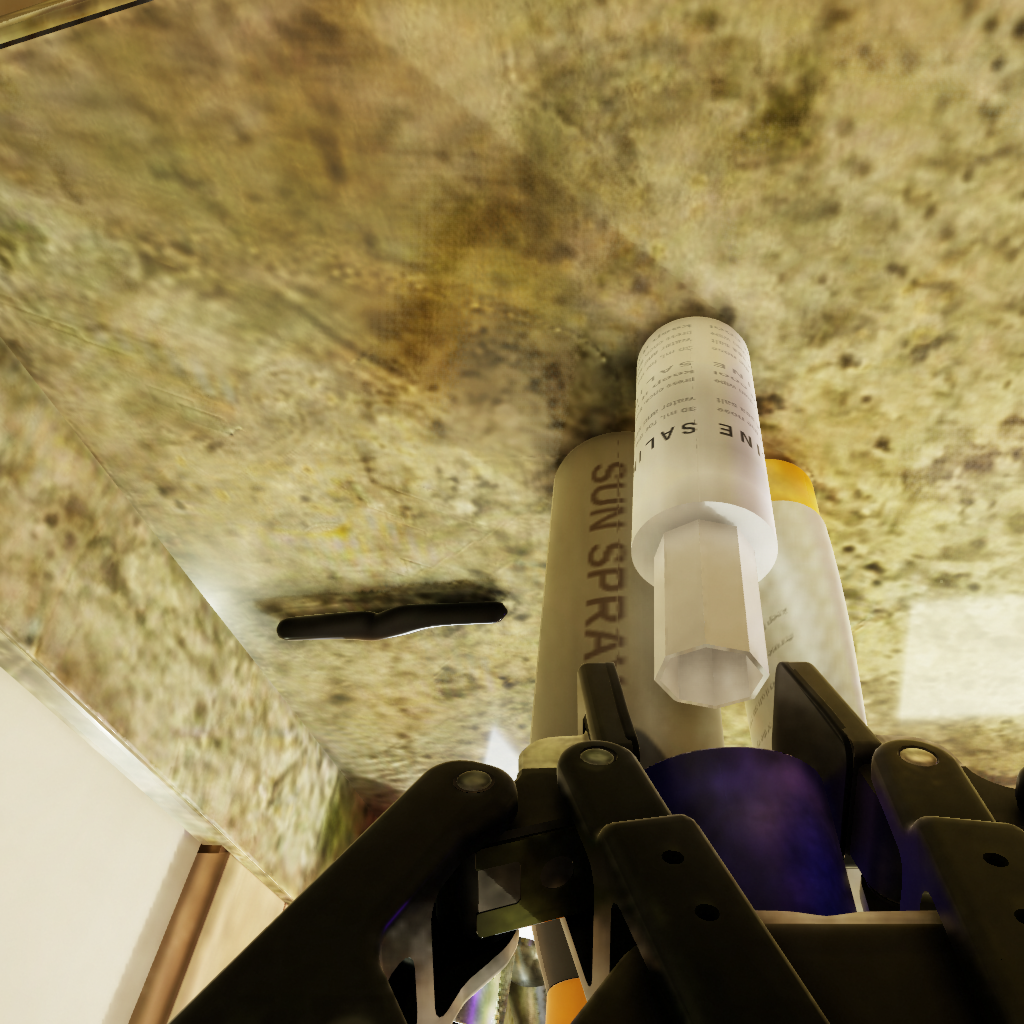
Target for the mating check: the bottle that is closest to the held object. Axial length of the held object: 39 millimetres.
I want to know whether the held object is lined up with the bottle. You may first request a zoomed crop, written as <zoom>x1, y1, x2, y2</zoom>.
<zoom>460, 520, 940, 1000</zoom>
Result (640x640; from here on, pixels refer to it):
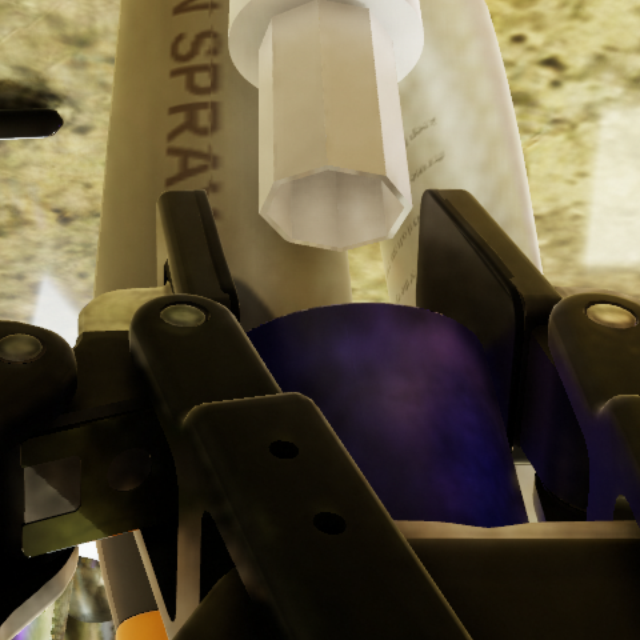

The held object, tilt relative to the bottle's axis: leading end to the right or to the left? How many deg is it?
Left, 6°

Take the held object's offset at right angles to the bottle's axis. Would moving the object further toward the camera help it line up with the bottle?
No

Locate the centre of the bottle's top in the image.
(334, 210)

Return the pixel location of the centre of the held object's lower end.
(346, 369)

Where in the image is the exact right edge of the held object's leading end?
(484, 358)

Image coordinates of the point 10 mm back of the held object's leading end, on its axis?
(360, 444)

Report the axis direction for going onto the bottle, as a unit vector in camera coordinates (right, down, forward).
[0.12, -0.69, 0.71]

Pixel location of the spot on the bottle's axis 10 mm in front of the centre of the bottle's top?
(337, 265)

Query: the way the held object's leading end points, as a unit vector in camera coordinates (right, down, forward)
[0.02, -0.69, 0.73]

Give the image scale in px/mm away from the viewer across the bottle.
3.6

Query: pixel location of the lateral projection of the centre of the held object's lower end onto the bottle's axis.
(345, 400)

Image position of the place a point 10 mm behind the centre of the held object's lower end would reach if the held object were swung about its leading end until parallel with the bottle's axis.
(351, 444)

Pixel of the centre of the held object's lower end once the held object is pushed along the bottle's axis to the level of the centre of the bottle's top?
(334, 176)
